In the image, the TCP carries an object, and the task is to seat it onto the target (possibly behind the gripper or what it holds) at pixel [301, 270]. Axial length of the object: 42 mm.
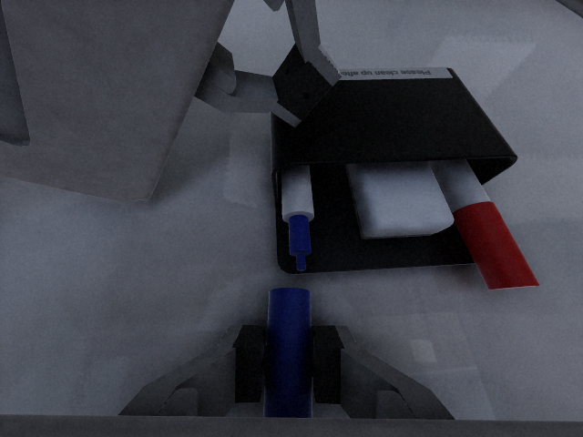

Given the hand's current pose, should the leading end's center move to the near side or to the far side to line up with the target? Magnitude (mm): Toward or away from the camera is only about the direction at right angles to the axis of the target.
Hard to tell from this view: somewhere between 5.0 mm to the near side and 7.0 mm to the far side. I'd look again from closer, or from another side.

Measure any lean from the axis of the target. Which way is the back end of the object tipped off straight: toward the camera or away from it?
The back end is tipped toward the camera.

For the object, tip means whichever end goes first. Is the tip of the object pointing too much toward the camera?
No

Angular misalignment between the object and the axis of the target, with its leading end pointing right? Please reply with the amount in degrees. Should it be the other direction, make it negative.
+3.5

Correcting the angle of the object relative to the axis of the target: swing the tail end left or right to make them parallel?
right

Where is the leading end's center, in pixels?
[289, 292]

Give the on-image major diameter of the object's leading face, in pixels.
41

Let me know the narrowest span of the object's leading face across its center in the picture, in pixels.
9

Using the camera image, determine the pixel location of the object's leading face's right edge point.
[310, 292]

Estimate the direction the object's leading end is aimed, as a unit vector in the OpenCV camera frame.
[0.01, -0.85, 0.53]

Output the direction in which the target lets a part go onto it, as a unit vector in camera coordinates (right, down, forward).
[-0.05, -0.90, 0.43]

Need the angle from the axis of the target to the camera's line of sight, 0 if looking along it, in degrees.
80.1

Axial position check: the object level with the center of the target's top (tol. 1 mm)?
no

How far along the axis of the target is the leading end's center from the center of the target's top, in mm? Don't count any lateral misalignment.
9.7 mm

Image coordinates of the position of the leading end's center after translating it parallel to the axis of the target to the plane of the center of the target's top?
[288, 270]
